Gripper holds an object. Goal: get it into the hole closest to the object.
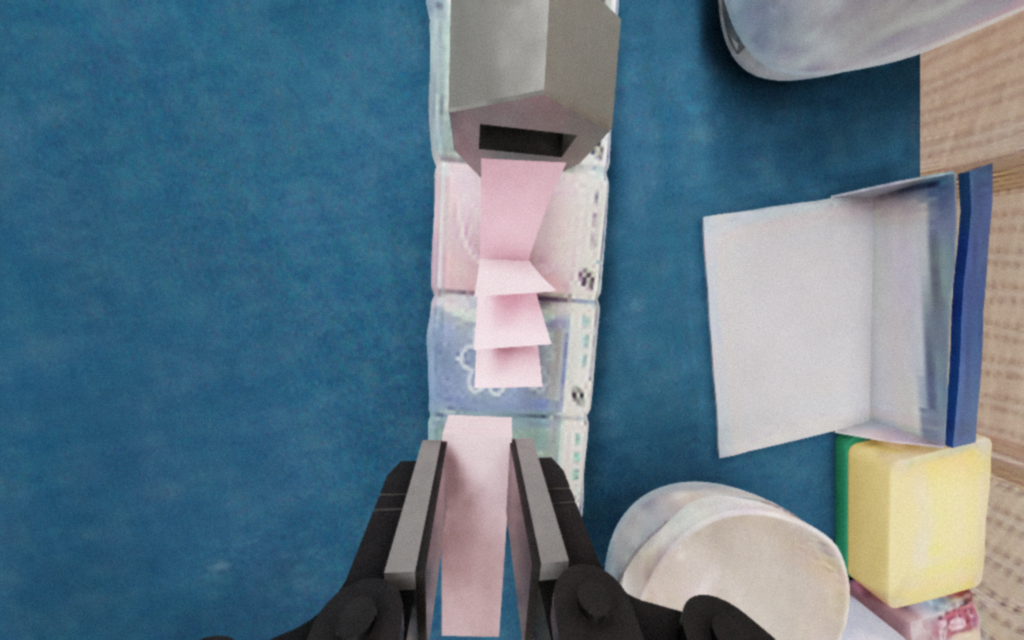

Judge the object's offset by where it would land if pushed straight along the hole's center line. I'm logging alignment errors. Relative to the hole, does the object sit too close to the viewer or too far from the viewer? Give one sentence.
It sits too far from the viewer.

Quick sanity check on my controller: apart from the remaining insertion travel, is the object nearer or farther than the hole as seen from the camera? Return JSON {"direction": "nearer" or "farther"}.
{"direction": "farther"}

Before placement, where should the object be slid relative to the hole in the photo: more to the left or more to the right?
It should be slid more to the right.

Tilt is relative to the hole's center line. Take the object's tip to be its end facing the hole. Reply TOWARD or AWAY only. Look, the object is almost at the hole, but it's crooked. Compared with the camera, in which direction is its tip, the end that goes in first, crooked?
TOWARD

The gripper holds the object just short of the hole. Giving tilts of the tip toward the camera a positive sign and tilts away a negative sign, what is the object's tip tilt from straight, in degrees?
+8.4°
